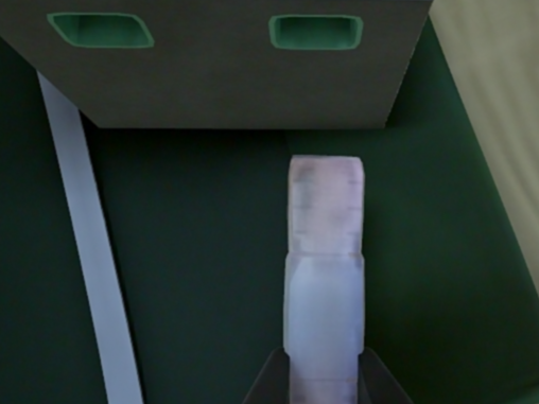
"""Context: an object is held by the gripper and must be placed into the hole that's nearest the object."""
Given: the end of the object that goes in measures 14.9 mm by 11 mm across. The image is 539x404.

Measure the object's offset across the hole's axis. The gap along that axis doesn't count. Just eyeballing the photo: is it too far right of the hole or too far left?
It's too far right.
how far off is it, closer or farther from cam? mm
farther, 10 mm
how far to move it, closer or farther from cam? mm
closer, 10 mm
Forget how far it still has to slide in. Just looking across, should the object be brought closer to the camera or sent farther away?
closer
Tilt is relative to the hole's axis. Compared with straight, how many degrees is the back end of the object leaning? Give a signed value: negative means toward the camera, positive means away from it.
+4°
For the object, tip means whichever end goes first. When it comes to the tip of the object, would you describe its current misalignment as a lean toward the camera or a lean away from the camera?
Toward
